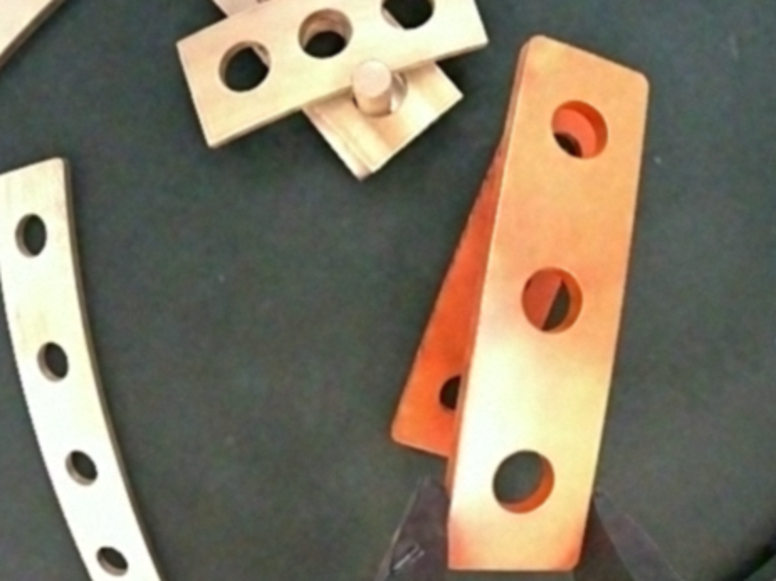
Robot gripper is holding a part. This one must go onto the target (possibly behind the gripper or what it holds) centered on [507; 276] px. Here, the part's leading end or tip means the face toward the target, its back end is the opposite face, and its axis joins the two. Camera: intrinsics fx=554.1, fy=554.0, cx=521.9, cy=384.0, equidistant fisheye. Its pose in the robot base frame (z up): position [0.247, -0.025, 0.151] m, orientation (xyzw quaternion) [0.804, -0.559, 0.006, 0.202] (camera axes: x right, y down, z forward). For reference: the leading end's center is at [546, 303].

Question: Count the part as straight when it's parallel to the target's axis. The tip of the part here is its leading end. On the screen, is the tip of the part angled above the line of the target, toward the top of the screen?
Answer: No
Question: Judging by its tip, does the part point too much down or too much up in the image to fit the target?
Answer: down
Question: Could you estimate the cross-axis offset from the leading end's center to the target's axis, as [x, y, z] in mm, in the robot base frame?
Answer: [0.3, -0.3, 0.0]
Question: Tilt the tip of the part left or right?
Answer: Right
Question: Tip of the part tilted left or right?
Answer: Left
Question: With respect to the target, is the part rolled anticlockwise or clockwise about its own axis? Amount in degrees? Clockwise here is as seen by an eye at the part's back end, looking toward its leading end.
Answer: Anticlockwise, 9 degrees
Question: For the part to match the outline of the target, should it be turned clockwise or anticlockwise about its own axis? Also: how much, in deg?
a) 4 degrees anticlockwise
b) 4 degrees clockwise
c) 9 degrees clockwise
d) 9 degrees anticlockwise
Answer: c
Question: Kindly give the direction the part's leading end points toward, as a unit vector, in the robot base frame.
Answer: [-0.23, 0.04, -0.97]
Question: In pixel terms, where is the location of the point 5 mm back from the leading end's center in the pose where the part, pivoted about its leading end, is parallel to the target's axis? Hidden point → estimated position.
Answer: [553, 308]
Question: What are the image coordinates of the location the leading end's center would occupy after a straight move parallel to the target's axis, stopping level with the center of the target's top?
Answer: [506, 277]
